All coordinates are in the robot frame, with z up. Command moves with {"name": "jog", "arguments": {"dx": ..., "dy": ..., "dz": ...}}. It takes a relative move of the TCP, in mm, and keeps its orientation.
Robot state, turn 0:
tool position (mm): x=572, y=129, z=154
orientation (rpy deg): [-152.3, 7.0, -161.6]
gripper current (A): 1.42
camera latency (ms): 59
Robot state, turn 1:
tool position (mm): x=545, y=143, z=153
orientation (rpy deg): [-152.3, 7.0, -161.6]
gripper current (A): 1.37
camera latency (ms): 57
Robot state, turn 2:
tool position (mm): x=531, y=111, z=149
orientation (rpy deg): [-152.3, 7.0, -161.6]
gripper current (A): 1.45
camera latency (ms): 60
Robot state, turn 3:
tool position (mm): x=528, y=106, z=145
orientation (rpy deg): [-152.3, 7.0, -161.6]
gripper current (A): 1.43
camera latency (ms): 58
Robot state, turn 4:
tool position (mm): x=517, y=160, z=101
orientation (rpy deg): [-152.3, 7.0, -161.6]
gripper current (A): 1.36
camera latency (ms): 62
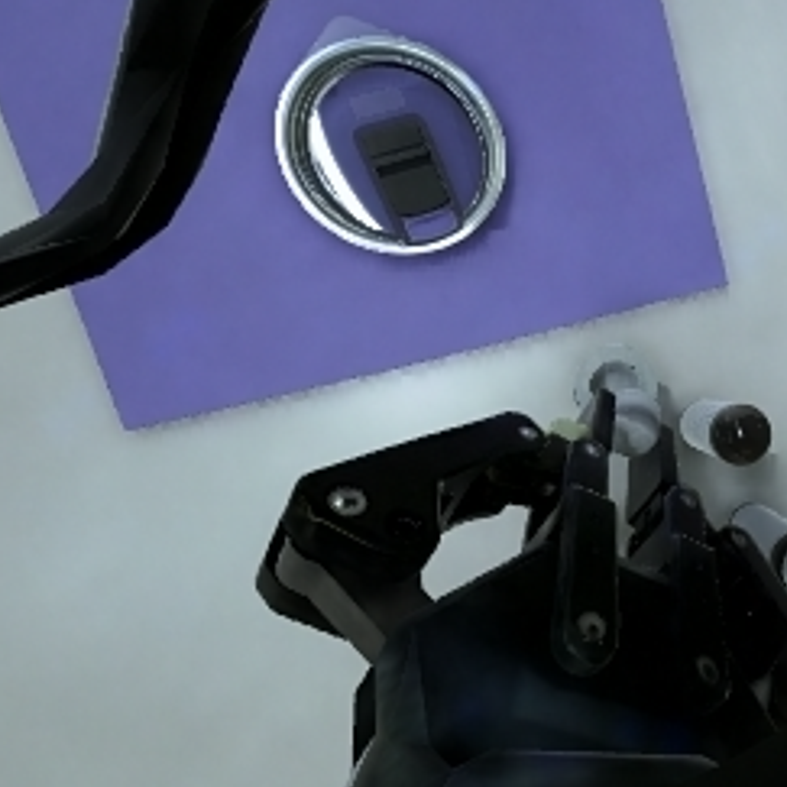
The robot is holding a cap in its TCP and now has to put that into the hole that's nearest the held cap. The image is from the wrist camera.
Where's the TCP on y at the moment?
160
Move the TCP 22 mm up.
{"name": "jog", "arguments": {"dx": 0, "dy": 0, "dz": 22}}
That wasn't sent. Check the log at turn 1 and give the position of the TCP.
x=545, y=143, z=153
